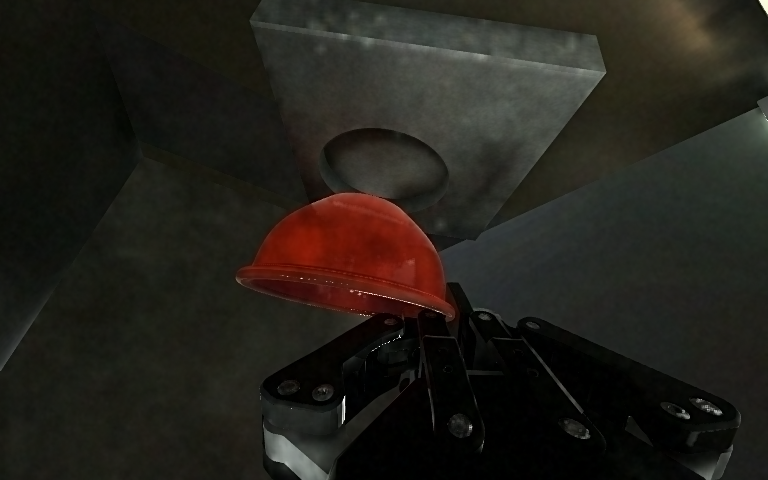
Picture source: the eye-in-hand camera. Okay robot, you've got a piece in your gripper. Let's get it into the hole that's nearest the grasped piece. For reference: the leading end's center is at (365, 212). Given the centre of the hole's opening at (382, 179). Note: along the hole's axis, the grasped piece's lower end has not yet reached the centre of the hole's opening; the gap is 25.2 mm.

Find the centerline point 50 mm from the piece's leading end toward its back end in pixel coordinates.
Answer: (348, 298)
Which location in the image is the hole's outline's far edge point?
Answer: (375, 211)
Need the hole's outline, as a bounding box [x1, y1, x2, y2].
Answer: [318, 128, 449, 213]
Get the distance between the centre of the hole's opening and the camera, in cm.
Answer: 18.4 cm
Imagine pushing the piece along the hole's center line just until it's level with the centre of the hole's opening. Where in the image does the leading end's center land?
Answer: (372, 178)
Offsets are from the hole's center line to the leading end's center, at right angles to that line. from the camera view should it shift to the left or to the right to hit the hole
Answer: to the right
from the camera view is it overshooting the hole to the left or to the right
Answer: to the left
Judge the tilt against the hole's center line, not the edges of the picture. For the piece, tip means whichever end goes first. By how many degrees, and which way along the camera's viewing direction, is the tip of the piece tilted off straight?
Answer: 7° toward the camera
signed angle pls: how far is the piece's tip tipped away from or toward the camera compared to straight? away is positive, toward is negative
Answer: -7°
